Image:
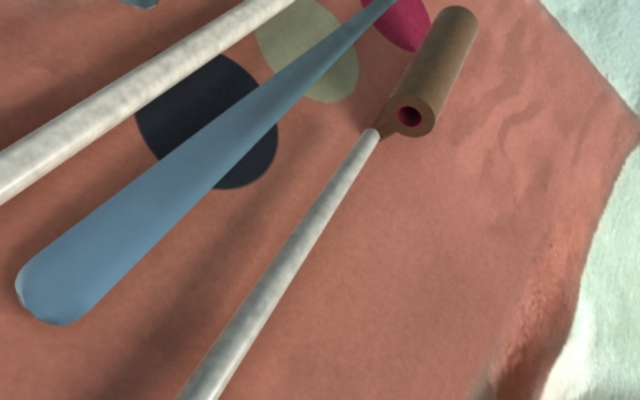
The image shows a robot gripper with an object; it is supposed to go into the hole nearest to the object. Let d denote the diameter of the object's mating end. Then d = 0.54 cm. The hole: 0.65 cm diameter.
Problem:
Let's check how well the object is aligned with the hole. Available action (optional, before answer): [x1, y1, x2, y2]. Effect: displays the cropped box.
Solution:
[300, 90, 440, 230]
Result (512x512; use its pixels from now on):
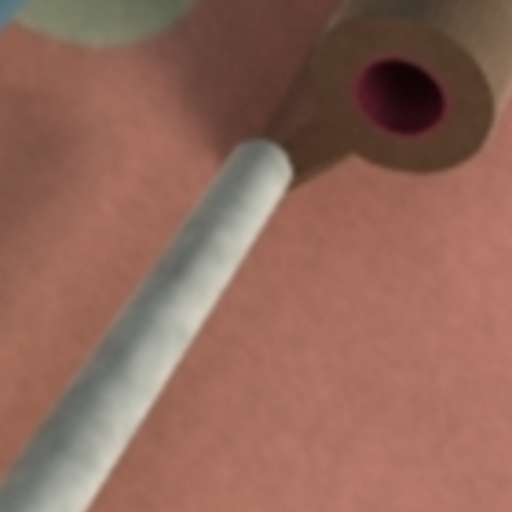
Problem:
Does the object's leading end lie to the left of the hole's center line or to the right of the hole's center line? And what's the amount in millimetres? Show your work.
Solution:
Leading end at (266, 159), hole at (400, 97)
Gap along the axis ≈ 7.5 mm
Pushed straight in, it lands at (301, 97)
Its miss has a component of 86.8 px to the left
Scale that way ≈ 13.61 px/mm
Offset = 86.8 / 13.61 = 6.4 mm
=> Left, 6.4 mm
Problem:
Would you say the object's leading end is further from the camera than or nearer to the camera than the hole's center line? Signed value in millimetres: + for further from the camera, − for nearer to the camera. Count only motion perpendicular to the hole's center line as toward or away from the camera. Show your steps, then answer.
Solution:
Leading end at (266, 159), hole at (400, 97)
Gap along the axis ≈ 7.5 mm
Pushed straight in, it lands at (301, 97)
Its miss has a component of 46.2 px further from the camera
Scale that way ≈ 10.43 px/mm
Offset = 46.2 / 10.43 = 4.4 mm
=> 4.4
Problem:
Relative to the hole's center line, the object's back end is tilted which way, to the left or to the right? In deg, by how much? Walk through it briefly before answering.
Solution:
Leading end at (266, 159)
30 mm back along its center line: (81, 437)
If it were straight, that would be at (102, 449)
The difference has a component of 24.2 px to the left
At about 15.85 px/mm, that's 24.2 / 15.85 = 1.5 mm
Its back end leans asin(1.5 / 30) = 3° that way, so its leading end points to the right
=> Left, 3°
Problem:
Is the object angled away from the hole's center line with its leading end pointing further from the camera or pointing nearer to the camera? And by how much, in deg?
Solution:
0°
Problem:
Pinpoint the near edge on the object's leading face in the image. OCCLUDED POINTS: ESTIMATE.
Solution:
(277, 138)
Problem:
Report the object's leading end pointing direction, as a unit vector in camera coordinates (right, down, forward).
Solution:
[0.45, -0.66, 0.60]
